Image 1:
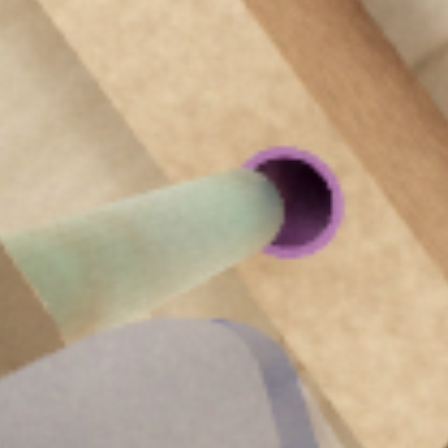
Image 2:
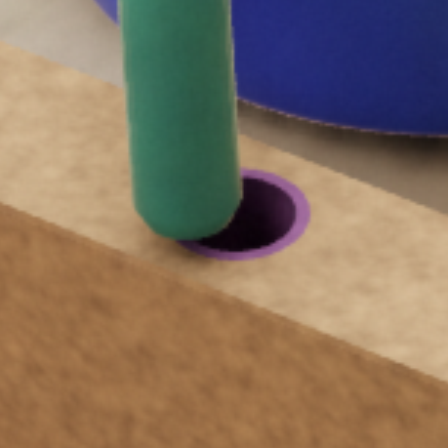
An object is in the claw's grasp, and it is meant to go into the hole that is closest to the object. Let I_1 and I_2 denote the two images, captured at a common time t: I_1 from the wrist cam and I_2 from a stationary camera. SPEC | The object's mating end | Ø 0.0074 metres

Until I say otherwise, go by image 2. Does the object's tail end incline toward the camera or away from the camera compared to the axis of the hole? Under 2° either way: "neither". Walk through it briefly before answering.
Leading end at (188, 220)
10 mm back along its center line: (179, 86)
If it were straight, that would be at (184, 102)
The difference has a component of 18.9 px away from the camera
At about 9.3 px/mm, that's 18.9 / 9.3 = 2.0 mm
Its tail end leans asin(2.0 / 10) = 12° that way, so its leading end points toward the camera
=> away
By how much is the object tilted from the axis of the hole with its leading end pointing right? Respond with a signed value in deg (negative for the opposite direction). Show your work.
Leading end at (188, 220)
10 mm back along its center line: (179, 86)
If it were straight, that would be at (184, 102)
The difference has a component of 4.8 px left
At about 15.11 px/mm, that's 4.8 / 15.11 = 0.3 mm
Its tail end leans asin(0.3 / 10) = 2° that way, so its leading end points right
=> 2
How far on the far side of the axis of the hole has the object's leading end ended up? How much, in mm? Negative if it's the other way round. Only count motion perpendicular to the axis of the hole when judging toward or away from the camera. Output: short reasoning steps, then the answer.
Image 2: leading end at (188, 220), hole at (236, 213)
Image 1: leading end at (243, 210), hole at (286, 202)
Let g be the gap along the axis, d the offset away from image 2's camera, and s the offset to the right in image 2
s ≈ -3.2 mm
In image 2 it looks -0.4 mm out along the axis: 0.78 g + 0.63 d = -0.4
In image 1 it looks 2.5 mm out along the axis: 0.29 g - 0.94 d - 0.18 s = 2.5
Solving: g = 0.9 mm, d = -1.8 mm
=> -1.8
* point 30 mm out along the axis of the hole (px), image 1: (227, 300)
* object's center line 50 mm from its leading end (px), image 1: (151, 246)
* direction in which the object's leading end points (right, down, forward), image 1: [0.22, 0.05, 0.97]
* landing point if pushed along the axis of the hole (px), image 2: (189, 231)
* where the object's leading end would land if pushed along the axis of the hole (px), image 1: (244, 207)
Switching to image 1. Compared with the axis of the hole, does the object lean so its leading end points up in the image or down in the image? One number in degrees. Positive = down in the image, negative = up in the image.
12
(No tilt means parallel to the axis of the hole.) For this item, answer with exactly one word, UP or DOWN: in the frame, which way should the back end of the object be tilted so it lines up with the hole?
DOWN
